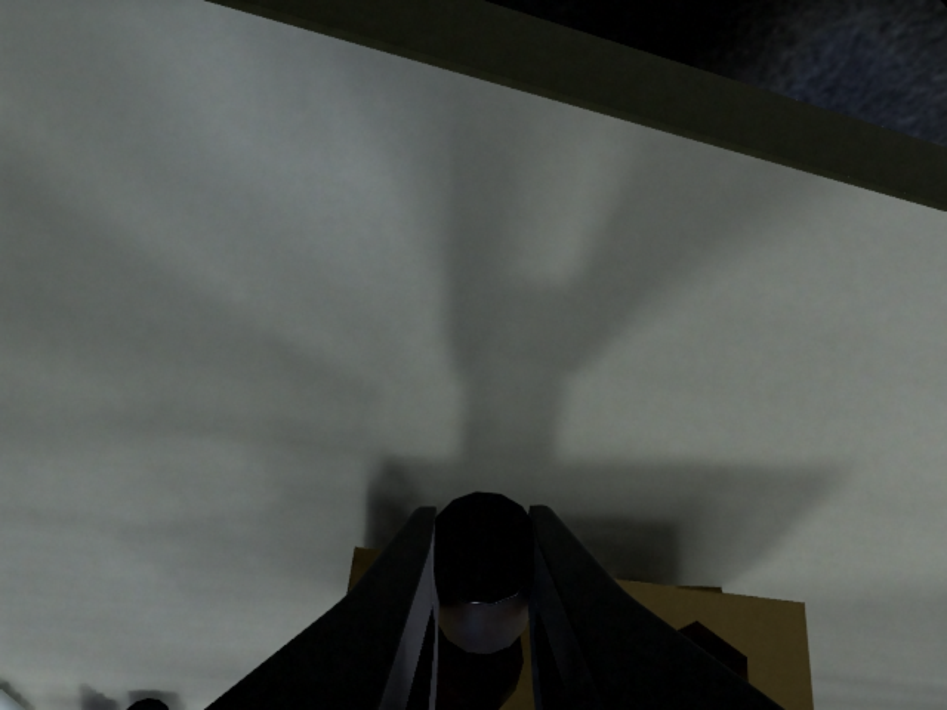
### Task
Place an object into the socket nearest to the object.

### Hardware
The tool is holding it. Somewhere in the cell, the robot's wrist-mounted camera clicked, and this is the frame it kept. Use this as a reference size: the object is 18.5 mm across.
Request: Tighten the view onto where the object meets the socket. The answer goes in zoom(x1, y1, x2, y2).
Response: zoom(340, 340, 710, 710)
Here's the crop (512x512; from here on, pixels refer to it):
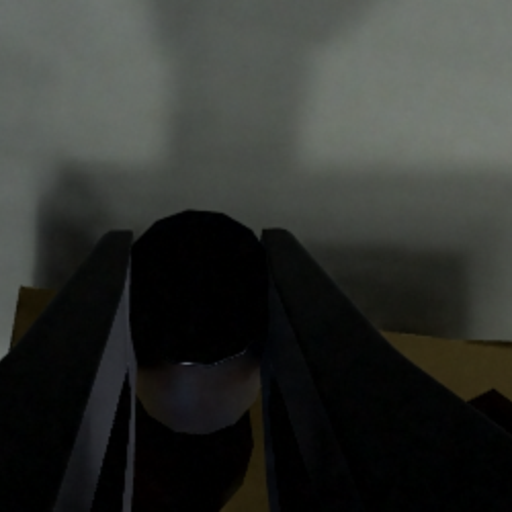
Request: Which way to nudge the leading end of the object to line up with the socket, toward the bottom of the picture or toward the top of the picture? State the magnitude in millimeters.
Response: Down, 9 mm
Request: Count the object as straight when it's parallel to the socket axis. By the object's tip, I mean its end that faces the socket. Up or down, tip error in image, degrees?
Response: Down 2.2°
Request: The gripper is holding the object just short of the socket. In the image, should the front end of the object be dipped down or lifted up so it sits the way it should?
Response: up
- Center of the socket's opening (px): (169, 435)
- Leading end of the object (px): (196, 363)
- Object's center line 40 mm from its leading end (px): (198, 293)
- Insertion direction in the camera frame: [-0.10, 0.43, 0.90]
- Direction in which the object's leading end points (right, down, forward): [0.01, 0.47, 0.88]
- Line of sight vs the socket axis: 6.6 degrees
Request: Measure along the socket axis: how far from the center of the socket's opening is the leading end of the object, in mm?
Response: Unclear when looking along the axis: probably 0 to 16 mm. A side view would help.
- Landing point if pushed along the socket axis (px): (194, 366)
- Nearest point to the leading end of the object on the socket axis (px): (171, 433)
